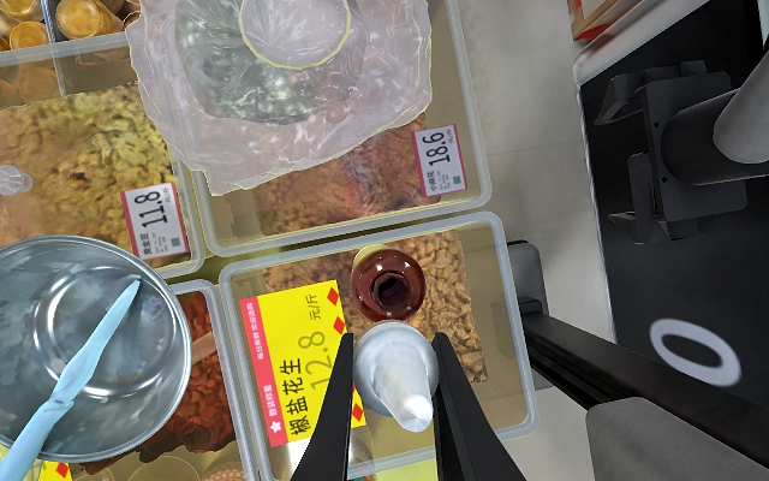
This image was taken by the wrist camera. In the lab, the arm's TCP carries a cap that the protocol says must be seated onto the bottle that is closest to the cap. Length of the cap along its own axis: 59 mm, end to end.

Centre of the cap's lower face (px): [390, 358]
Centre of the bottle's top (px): [393, 294]
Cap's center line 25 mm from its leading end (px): [398, 376]
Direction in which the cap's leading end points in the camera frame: [-0.08, 0.10, 0.99]
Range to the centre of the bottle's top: 22.4 cm
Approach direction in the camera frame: [-0.07, -0.02, 1.00]
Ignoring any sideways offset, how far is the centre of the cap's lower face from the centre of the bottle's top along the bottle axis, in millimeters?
Unclear when looking along the axis: roughly 77 to 100 mm. A look from the side would settle it.
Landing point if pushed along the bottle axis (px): [377, 311]
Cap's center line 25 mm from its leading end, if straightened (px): [397, 386]
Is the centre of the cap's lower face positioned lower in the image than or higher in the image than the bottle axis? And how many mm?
9 mm lower
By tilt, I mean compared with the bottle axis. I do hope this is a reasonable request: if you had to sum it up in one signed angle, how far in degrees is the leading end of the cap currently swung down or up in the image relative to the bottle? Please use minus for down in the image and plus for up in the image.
-6.6°
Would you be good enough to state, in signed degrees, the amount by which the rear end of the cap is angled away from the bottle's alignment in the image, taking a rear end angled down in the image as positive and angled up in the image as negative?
-6.6°
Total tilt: 6.6°
